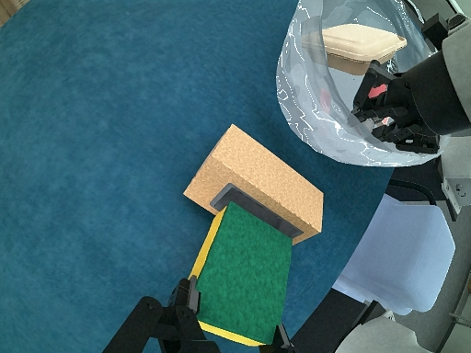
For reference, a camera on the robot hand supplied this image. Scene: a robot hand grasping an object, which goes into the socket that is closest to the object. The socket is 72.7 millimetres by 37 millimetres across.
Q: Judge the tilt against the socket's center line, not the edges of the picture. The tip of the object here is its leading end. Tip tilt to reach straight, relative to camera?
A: 5° toward the camera.
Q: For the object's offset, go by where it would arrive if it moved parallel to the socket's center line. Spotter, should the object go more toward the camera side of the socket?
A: Yes
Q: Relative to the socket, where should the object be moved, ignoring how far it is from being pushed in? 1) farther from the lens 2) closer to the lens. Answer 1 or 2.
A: 2
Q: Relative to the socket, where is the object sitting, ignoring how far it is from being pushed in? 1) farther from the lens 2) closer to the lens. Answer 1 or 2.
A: 1
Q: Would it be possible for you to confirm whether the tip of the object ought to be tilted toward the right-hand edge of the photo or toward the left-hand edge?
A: It ought to be tilted toward the right-hand edge.
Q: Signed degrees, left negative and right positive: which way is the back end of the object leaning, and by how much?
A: +2°
